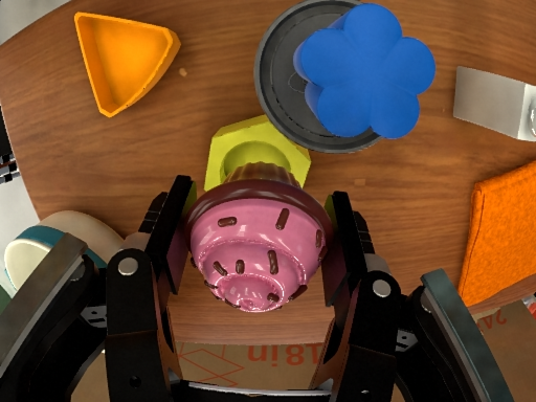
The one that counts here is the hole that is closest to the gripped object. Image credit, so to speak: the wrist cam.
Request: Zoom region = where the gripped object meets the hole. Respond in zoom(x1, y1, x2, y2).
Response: zoom(120, 90, 430, 400)
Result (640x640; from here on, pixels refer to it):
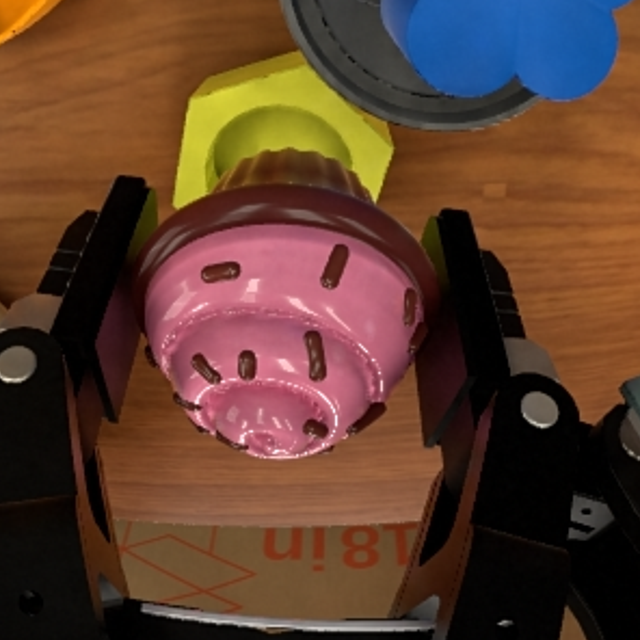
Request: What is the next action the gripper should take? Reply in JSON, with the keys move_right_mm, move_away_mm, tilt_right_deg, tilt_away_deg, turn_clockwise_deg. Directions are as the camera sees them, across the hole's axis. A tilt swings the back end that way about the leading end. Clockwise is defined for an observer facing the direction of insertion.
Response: {"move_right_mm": -4.3, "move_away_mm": 8.9, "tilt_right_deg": -2, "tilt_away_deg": -13, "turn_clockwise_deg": 0}
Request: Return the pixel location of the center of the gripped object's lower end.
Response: (291, 214)
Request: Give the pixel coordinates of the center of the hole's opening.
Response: (278, 177)
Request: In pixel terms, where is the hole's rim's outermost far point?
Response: (268, 242)
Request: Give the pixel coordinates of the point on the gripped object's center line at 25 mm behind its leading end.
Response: (284, 309)
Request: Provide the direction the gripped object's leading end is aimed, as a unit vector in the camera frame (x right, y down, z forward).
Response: [0.03, -0.66, 0.75]
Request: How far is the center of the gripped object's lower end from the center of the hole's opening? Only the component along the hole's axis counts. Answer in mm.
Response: 37.9 mm
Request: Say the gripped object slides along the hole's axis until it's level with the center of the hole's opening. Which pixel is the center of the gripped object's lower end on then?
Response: (300, 149)
